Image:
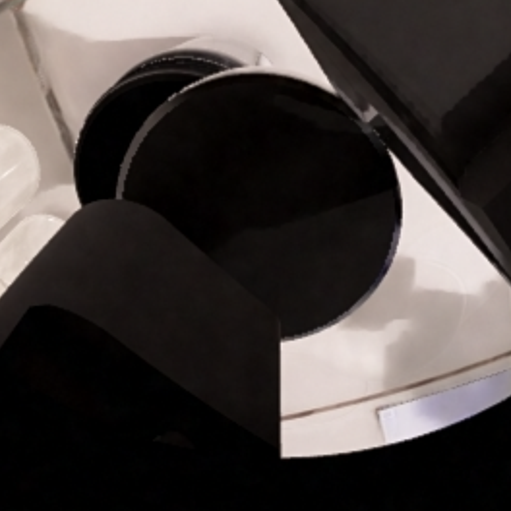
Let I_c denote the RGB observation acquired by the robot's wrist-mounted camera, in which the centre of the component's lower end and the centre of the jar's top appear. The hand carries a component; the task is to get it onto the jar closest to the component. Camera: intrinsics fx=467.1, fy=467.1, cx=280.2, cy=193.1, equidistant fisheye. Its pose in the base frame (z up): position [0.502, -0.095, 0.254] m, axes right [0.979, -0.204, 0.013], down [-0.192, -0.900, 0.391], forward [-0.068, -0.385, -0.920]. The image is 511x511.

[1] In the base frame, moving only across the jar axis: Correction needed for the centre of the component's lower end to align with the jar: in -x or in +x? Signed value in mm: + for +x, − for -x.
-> -21.8
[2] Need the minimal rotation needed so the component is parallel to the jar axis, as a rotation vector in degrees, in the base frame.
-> [4, 2, 0]
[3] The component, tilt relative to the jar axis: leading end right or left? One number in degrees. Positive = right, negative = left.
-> +4
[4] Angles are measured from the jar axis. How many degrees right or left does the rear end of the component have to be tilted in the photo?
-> 4° right.
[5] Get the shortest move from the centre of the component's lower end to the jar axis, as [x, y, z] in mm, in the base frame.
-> [-21.8, 7.0, 0.0]
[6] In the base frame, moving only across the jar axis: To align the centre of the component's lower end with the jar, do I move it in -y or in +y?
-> +y
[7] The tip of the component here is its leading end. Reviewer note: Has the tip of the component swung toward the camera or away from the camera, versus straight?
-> The tip has swung 3° away from the camera.
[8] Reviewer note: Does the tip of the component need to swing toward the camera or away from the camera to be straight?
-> The tip needs to swing 3° toward the camera.
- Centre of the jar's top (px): (173, 183)
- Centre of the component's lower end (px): (261, 198)
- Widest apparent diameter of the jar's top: 217 px
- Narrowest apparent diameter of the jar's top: 200 px
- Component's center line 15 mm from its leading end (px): (256, 222)
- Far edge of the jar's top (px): (152, 273)
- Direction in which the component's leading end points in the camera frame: [0.03, -0.33, 0.94]
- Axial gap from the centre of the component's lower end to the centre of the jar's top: 4.4 mm
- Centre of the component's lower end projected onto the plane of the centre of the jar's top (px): (261, 192)
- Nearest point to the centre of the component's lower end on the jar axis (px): (170, 190)
